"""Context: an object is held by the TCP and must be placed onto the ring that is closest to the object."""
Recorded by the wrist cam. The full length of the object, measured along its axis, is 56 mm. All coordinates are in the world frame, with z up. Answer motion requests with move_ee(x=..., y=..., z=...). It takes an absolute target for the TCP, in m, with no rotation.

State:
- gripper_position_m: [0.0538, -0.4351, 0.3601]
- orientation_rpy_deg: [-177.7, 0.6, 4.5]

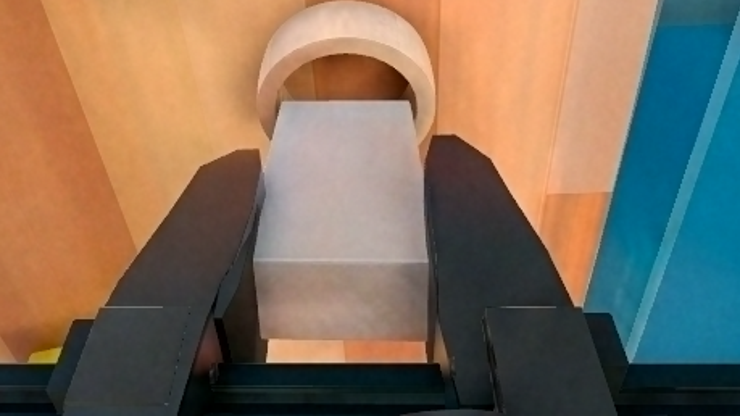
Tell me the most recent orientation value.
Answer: [-177.7, 0.6, 4.5]
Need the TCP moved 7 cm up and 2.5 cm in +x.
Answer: move_ee(x=0.0788, y=-0.4351, z=0.4301)
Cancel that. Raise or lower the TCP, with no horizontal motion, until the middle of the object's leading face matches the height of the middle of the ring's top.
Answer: move_ee(x=0.0538, y=-0.4351, z=0.3558)
